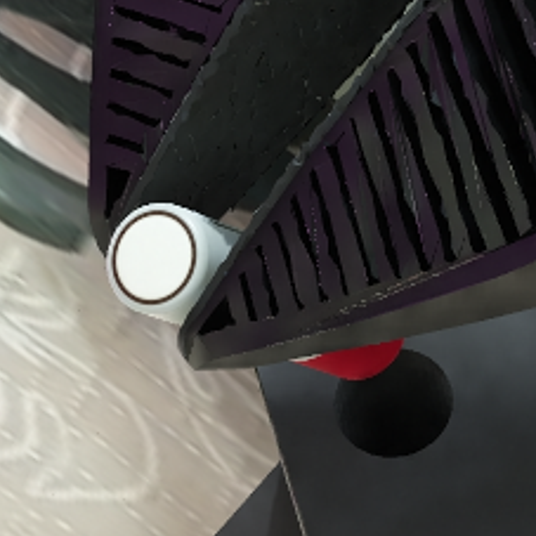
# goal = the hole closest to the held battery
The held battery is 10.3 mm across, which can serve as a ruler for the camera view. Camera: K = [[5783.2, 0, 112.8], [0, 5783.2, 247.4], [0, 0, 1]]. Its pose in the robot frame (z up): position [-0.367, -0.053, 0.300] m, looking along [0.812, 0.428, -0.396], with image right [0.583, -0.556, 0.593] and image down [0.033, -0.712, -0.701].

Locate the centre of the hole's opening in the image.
(393, 402)

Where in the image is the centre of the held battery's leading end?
(365, 330)

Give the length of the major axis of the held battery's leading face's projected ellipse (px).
103 px

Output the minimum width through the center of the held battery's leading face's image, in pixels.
91 px

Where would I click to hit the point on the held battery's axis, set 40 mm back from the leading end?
(175, 264)

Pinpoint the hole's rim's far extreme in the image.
(380, 349)

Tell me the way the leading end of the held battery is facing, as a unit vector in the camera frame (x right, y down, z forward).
[0.47, 0.16, 0.87]

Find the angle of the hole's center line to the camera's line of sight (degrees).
25°

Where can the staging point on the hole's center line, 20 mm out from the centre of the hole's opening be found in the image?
(373, 319)

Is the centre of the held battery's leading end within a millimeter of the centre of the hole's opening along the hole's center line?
no

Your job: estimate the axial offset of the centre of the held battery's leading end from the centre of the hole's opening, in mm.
14.8 mm

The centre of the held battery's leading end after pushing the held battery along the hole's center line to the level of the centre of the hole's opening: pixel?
(380, 391)

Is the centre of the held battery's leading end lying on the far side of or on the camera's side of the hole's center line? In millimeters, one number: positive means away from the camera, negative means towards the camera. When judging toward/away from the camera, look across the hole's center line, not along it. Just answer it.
1.5

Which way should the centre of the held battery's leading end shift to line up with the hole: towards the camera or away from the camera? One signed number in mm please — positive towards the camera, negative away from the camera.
1.5

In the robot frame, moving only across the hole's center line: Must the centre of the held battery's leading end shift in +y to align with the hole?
no

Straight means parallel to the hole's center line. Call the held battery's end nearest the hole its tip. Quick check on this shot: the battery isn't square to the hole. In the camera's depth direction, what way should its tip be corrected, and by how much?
Toward the camera, 10°

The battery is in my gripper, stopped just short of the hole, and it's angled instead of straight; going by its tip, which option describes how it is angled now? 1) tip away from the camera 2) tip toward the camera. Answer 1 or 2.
1

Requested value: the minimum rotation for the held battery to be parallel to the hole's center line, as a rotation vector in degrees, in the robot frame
[0, 25, 0]

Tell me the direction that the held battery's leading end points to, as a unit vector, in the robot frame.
[0.98, -0.01, -0.18]

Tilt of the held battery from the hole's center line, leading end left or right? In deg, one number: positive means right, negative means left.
23

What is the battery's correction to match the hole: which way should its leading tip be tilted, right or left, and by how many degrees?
Left, 23 degrees
